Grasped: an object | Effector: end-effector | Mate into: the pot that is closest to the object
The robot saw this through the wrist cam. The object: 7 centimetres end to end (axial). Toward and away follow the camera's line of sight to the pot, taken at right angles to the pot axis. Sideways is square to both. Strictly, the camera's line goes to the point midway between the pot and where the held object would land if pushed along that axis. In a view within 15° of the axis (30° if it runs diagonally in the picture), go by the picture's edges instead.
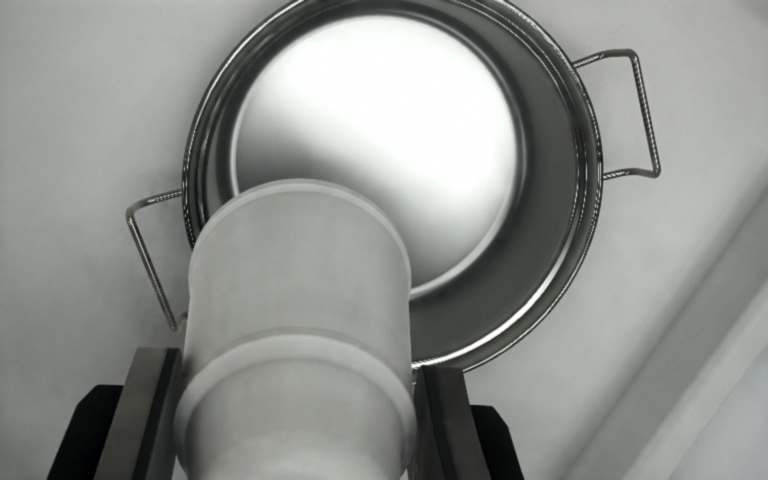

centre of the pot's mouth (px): (400, 195)
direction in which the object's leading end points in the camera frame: [-0.07, -0.46, 0.89]

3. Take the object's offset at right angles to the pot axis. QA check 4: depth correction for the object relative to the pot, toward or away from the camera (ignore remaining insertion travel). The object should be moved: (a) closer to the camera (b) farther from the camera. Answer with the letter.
a

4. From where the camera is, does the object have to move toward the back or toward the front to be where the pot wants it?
front
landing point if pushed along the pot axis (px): (295, 248)
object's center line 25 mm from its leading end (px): (299, 345)

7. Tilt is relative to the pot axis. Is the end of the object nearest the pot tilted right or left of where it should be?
right

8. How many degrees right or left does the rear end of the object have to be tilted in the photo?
8° right.
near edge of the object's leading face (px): (255, 185)

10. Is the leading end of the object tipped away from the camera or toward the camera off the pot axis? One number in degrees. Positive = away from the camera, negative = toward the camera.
-8

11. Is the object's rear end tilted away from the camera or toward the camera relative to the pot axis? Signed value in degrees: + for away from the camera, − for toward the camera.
8
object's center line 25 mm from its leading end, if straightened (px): (309, 323)
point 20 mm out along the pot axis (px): (417, 218)
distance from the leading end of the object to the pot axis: 27.3 mm
